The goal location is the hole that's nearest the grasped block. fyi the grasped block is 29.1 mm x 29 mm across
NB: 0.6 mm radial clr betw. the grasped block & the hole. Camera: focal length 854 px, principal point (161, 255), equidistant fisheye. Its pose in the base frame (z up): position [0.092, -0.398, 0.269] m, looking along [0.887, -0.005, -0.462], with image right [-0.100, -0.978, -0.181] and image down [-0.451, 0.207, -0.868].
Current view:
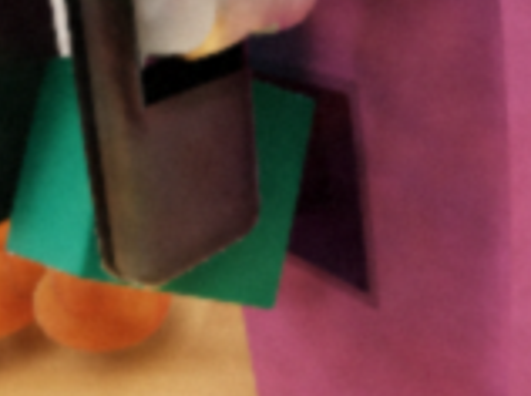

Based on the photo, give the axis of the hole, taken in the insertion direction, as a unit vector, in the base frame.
[0.39, -0.92, 0.00]

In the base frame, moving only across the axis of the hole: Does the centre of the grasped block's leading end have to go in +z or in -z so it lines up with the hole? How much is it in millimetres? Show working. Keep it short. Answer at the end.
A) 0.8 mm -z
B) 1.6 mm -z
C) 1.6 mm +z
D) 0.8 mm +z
Move down in the image ≈ -0.3 mm, along [-0.43, -0.18, -0.88]
Move away from the camera ≈ -2.9 mm, along [0.81, 0.35, -0.47]
z: -0.3 × -0.88 + -2.9 × -0.47 = 1.6 mm
Answer: C

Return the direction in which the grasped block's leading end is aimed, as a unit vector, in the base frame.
[0.27, -0.81, -0.52]

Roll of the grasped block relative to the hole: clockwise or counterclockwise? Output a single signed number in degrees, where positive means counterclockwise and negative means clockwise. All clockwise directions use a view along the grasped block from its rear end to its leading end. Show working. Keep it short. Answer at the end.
Across its leading end, its midline runs from (218, 294) to (257, 103)
Matched to the hole, that would run from (208, 289) to (268, 104)
So it's rolled about 12° counterclockwise
Answer: 12

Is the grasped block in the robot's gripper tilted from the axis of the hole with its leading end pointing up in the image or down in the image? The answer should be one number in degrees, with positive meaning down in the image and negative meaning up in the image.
30

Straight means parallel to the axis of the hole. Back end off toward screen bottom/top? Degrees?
Toward screen top, 30°

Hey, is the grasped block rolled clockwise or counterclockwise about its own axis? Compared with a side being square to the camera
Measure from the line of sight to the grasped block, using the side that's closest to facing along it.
counterclockwise

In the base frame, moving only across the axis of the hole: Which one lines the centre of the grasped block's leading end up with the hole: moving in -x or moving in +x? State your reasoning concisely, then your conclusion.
Move down in the image ≈ -0.3 mm, along [-0.43, -0.18, -0.88]
Move away from the camera ≈ -2.9 mm, along [0.81, 0.35, -0.47]
x: -0.3 × -0.43 + -2.9 × 0.81 = -2.2 mm
Answer: -x

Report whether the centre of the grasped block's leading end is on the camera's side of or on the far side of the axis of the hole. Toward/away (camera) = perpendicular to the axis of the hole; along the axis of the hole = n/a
far side

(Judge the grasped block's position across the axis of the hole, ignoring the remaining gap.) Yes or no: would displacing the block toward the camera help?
Yes

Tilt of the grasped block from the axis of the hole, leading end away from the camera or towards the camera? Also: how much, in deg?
away, 12°

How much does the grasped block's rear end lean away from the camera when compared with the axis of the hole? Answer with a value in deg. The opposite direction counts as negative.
-12
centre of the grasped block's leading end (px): (238, 198)
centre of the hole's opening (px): (294, 173)
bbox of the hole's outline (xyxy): [223, 63, 369, 295]
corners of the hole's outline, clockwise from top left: (223, 63), (348, 93), (369, 295), (252, 233)
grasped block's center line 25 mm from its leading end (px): (85, 161)
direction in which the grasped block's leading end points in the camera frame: [0.86, 0.16, 0.48]
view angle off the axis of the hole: 59°
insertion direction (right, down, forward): [0.86, -0.37, 0.35]
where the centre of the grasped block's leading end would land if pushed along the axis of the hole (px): (286, 178)
